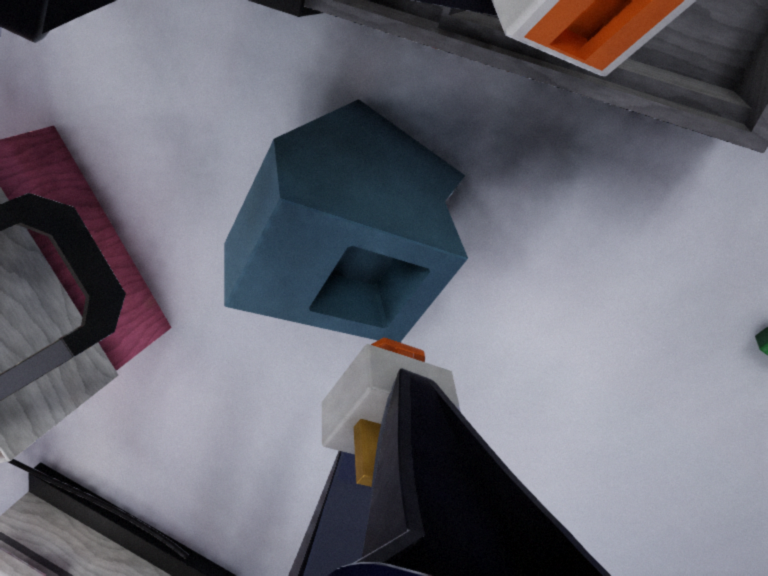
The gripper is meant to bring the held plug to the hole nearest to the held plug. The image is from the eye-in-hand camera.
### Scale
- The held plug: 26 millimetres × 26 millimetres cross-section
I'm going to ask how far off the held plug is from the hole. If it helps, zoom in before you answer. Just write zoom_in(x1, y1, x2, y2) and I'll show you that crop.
zoom_in(290, 210, 530, 450)
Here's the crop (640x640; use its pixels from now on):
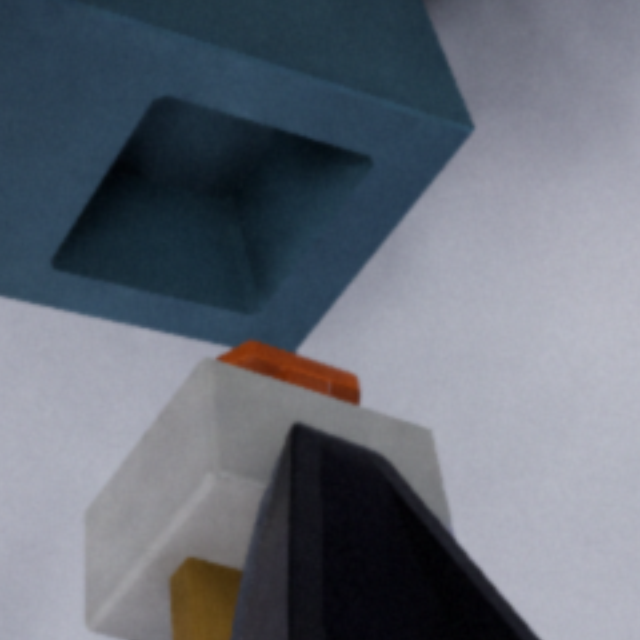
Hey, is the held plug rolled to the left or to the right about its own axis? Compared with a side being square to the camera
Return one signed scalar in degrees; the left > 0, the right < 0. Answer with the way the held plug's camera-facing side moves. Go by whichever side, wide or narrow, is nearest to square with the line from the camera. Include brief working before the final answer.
Across its leading end, its midline runs from (181, 397) to (318, 440)
Square to the camera, that would run from (173, 427) to (329, 410)
So it's rolled about 33° to the right
Answer: -33
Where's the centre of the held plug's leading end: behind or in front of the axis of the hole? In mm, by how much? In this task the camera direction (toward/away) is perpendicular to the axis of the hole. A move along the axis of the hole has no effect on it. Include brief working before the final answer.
Leading end at (251, 419), hole at (211, 213)
Gap along the axis ≈ 22.9 mm
Pushed straight in, it lands at (214, 255)
Its miss has a component of 41.6 px away from the viewer
Scale that way ≈ 6.17 px/mm
Offset = 41.6 / 6.17 = 6.7 mm
Answer: 6.7 mm behind
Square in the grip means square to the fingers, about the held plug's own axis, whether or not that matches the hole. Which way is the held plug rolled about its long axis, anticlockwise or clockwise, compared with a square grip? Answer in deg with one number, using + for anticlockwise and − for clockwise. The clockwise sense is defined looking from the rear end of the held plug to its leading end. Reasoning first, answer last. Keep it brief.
Across its leading end, its midline runs from (181, 397) to (318, 440)
Square in the fingers, that would run from (180, 398) to (319, 438)
So it's rolled about 1° clockwise
Answer: -1
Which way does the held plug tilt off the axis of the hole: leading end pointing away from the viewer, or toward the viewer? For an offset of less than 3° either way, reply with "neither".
away
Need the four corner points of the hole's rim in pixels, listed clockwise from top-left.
(157, 92), (378, 158), (256, 316), (46, 267)
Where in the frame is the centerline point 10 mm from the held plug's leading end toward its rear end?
(259, 497)
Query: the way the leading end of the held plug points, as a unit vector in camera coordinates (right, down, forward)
[-0.08, -0.67, 0.74]
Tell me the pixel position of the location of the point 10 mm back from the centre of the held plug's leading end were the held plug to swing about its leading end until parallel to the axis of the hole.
(270, 500)
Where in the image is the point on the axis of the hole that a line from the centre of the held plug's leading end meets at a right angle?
(249, 378)
